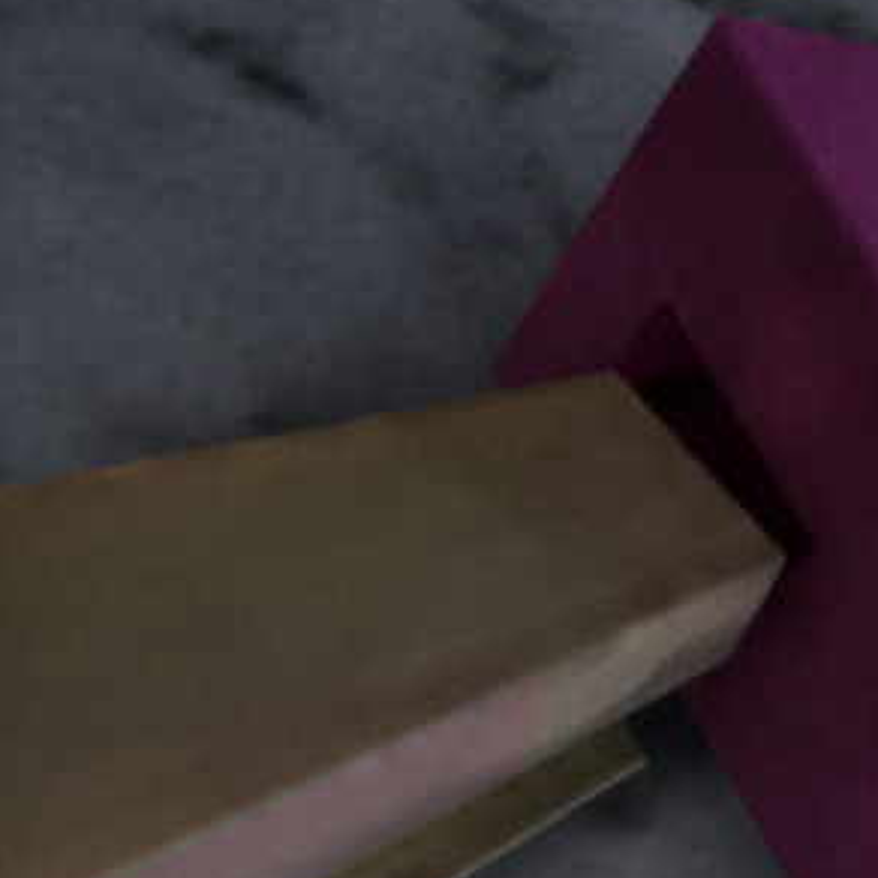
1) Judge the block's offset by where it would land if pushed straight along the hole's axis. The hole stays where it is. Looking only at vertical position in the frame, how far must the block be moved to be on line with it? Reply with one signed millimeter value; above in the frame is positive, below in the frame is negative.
+3.5 mm
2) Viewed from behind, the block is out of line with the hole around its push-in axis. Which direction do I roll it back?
Clockwise
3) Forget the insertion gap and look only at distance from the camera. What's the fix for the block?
Move it toward the camera.
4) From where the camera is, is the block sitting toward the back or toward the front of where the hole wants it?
back
